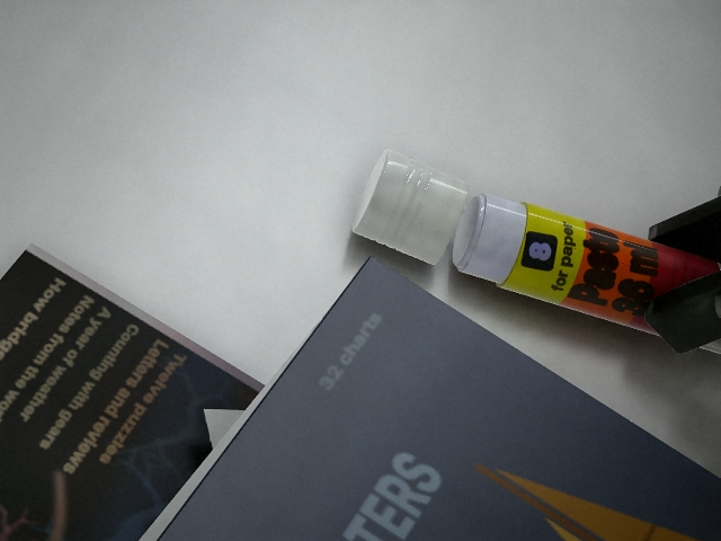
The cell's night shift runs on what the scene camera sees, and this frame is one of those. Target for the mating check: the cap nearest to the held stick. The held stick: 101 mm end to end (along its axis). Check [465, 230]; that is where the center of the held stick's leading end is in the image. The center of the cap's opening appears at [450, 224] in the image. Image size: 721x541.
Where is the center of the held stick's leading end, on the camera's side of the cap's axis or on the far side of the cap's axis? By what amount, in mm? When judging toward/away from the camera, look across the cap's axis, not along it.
Hard to tell from this view: somewhere between 5.0 mm to the camera's side and 6.0 mm to the far side. I'd look again from closer, or from another side.
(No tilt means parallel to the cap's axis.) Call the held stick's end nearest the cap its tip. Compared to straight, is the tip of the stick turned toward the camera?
Yes
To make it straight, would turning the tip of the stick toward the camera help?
No
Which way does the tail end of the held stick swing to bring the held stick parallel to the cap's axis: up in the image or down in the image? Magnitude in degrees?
down, 5°
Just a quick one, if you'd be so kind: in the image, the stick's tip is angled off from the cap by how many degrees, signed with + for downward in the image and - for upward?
+5°
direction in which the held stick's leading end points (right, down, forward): [-0.94, -0.28, -0.19]
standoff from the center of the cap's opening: 5.3 mm
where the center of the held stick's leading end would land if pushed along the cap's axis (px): [450, 223]
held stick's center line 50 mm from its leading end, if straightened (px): [604, 288]
